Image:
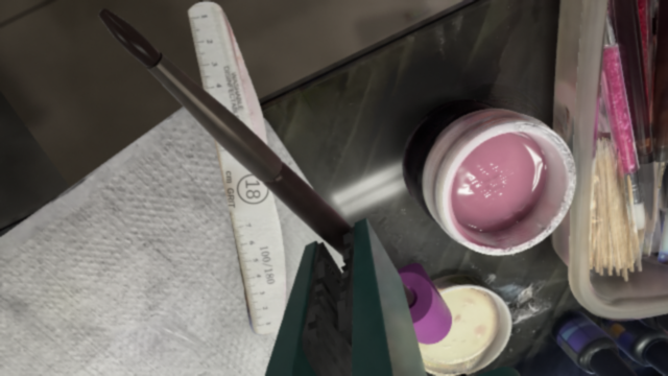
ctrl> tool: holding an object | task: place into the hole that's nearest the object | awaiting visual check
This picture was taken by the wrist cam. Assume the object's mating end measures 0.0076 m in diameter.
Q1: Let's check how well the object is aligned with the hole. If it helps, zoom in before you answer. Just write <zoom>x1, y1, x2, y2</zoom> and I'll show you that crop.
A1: <zoom>350, 250, 460, 360</zoom>
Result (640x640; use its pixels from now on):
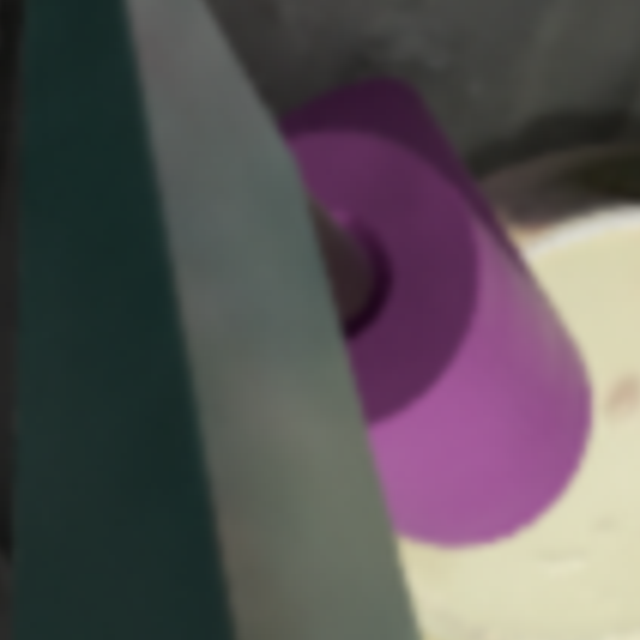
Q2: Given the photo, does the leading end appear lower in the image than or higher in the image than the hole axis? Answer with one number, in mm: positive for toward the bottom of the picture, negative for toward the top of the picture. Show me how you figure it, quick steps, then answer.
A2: Leading end at [337, 287], hole at [325, 278]
Gap along the axis ≈ 1.5 mm
Pushed straight in, it lands at [343, 293]
Its miss has a component of 18.1 px toward the bottom of the picture
Scale that way ≈ 13.32 px/mm
Offset = 18.1 / 13.32 = 1.4 mm
Answer: 1.4
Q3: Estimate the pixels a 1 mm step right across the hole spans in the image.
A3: 13.2
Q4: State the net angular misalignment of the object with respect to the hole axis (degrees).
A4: 1°
